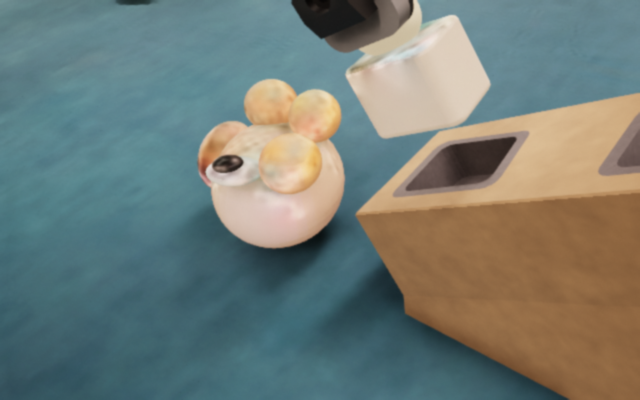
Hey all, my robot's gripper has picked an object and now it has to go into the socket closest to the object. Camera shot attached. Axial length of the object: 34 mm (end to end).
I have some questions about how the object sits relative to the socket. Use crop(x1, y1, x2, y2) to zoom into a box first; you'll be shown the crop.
crop(330, 10, 640, 320)
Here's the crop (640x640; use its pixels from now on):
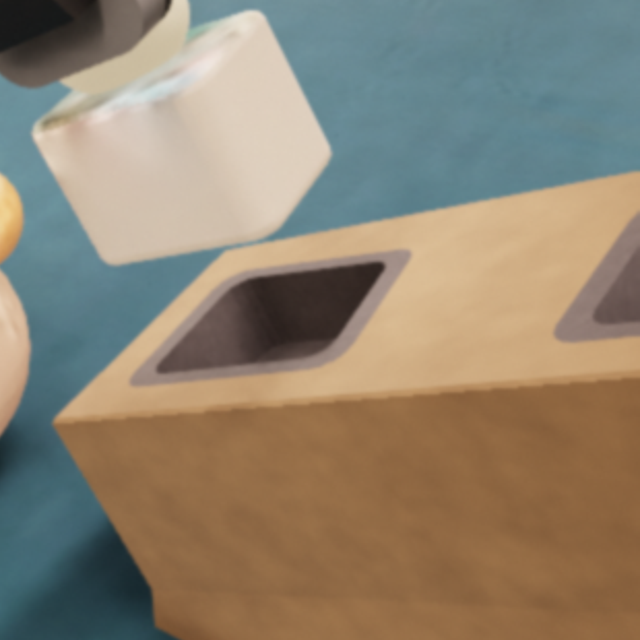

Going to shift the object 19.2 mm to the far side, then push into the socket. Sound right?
Yes. It's already straight, so go ahead.
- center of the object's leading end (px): (225, 210)
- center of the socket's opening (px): (275, 314)
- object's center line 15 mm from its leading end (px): (167, 101)
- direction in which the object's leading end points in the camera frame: [0.50, 0.80, 0.33]
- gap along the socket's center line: 21.9 mm
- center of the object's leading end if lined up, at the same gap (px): (201, 175)
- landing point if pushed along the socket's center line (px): (305, 361)
